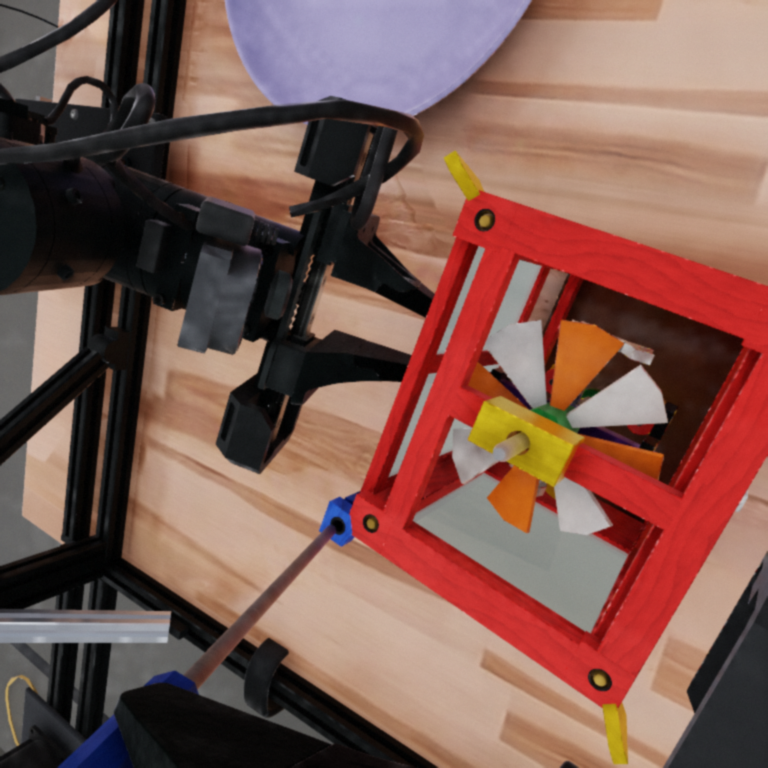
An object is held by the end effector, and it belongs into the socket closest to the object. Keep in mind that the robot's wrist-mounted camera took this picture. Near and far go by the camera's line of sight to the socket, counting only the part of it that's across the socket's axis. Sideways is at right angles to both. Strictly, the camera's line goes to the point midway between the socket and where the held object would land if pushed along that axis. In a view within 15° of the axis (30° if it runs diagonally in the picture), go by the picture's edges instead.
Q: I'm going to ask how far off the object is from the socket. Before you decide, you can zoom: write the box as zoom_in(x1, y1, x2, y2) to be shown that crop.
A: zoom_in(260, 470, 360, 570)
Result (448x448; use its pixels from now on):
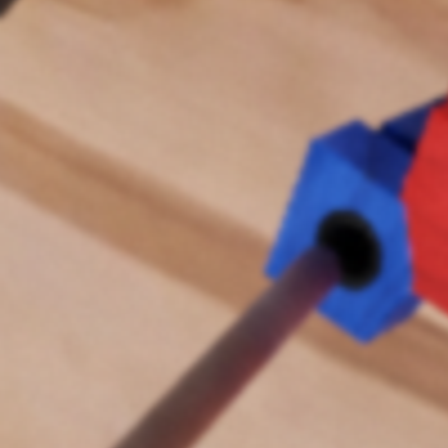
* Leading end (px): (327, 259)
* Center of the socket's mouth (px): (348, 249)
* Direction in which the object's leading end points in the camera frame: [0.17, -0.03, 0.99]
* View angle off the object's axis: 21 degrees
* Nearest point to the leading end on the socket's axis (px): (326, 261)
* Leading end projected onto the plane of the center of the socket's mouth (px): (349, 248)
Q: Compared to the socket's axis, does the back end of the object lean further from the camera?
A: No
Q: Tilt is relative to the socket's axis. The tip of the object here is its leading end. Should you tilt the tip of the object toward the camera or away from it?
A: toward
